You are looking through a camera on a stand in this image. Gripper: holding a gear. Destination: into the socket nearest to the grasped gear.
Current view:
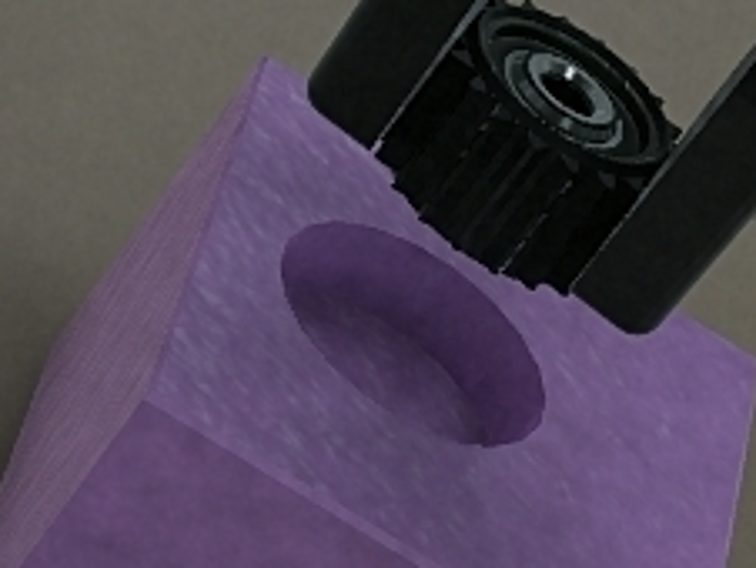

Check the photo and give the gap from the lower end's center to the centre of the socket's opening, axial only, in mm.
11.7 mm
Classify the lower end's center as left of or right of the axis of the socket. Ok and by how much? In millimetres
Left, 1.6 mm
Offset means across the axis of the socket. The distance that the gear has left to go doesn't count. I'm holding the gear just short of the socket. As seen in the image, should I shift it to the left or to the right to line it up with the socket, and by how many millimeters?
To the right, 1.6 mm
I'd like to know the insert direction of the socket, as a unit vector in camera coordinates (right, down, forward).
[-0.53, 0.72, 0.45]
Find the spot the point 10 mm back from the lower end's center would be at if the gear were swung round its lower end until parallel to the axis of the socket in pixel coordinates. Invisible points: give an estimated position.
(561, 100)
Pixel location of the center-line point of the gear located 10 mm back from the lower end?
(563, 99)
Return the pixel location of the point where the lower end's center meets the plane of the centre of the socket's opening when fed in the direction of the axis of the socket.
(396, 318)
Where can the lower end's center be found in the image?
(484, 202)
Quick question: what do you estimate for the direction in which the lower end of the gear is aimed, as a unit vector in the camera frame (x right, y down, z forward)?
[-0.54, 0.72, 0.43]
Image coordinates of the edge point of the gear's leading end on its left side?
(370, 115)
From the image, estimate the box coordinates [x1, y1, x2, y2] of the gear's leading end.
[362, 103, 604, 303]
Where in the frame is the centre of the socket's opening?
(413, 332)
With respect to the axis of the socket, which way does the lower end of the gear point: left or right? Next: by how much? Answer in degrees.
Left, 0.2 deg
